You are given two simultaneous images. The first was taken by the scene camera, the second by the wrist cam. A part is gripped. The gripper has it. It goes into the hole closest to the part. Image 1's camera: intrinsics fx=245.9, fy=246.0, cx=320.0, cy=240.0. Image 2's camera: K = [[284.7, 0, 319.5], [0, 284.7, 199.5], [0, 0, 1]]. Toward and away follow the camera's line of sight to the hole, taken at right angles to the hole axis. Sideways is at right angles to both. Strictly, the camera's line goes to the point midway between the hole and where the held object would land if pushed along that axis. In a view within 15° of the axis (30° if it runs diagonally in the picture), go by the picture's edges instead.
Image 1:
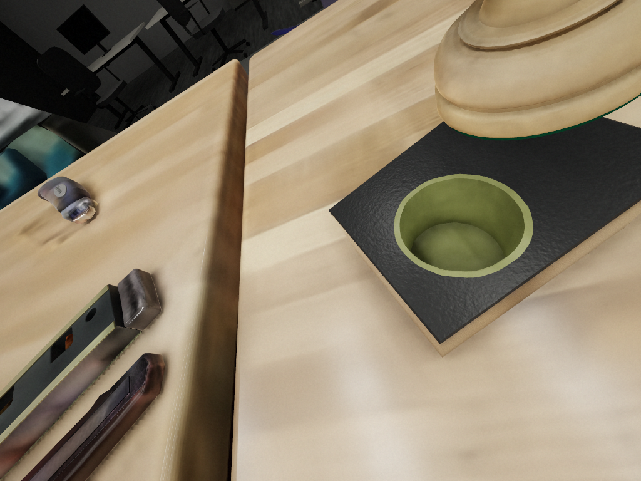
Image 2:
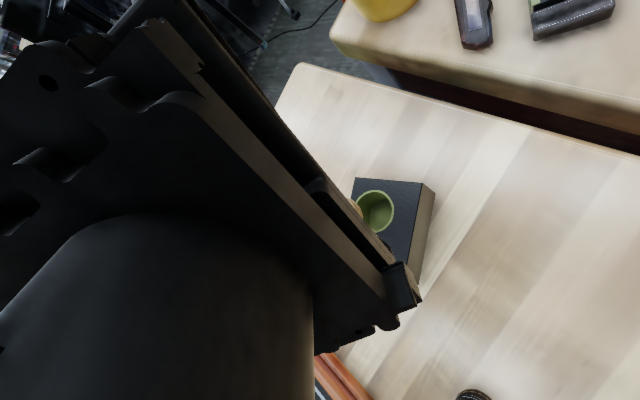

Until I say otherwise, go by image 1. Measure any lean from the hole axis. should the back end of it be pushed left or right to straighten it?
right

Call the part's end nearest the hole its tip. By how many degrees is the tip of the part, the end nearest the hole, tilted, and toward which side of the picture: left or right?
8° to the right

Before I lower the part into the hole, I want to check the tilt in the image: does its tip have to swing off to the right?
No

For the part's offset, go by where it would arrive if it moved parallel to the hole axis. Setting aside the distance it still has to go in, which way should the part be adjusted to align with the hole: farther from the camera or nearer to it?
Nearer

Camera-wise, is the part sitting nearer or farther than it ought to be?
farther

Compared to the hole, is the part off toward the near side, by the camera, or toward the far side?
Toward the far side, 7.9 mm.

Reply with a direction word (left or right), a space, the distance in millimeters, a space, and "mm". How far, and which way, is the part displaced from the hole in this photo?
right 9.7 mm

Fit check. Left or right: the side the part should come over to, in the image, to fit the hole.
Left

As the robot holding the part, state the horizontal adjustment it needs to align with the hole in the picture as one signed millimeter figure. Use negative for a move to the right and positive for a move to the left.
+9.7 mm
